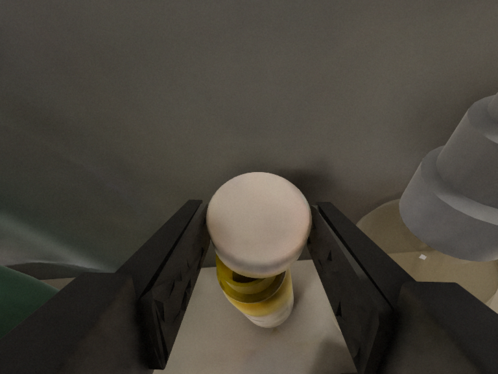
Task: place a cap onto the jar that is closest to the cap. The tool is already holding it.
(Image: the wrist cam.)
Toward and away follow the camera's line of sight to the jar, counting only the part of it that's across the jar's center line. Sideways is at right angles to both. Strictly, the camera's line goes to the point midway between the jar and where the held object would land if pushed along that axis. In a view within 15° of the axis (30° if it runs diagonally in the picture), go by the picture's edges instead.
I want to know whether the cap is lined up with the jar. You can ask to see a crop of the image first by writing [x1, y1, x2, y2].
[190, 170, 360, 340]
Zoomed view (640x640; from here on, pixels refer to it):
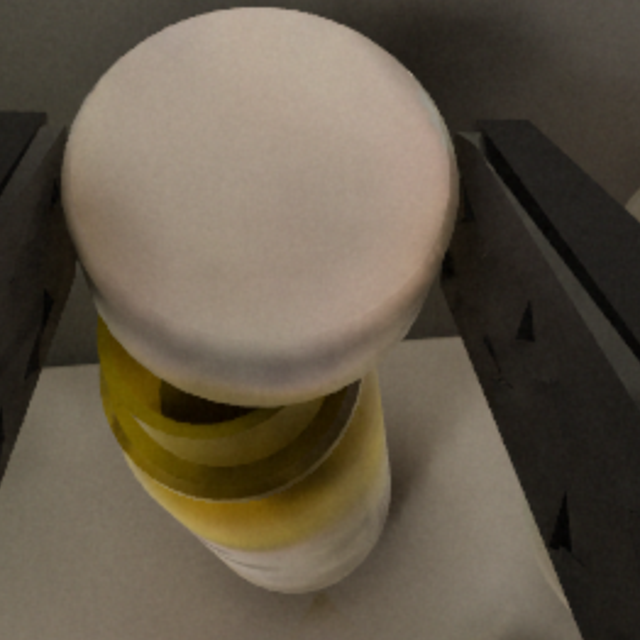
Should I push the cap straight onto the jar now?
No. Swing the cap's rear end 8° left and 8° to the far side, pivoting on its lower end. Shift the cap 7.6 mm left and 3.2 mm to the far side. Then push it straight on.
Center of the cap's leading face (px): (256, 227)
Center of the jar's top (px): (209, 314)
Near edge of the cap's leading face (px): (329, 398)
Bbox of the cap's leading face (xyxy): [83, 85, 431, 411]
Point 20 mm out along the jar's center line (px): (165, 225)
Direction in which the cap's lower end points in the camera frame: [0.02, 0.59, 0.81]
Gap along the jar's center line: 18.7 mm
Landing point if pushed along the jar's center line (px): (283, 311)
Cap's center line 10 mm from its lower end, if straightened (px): (236, 168)
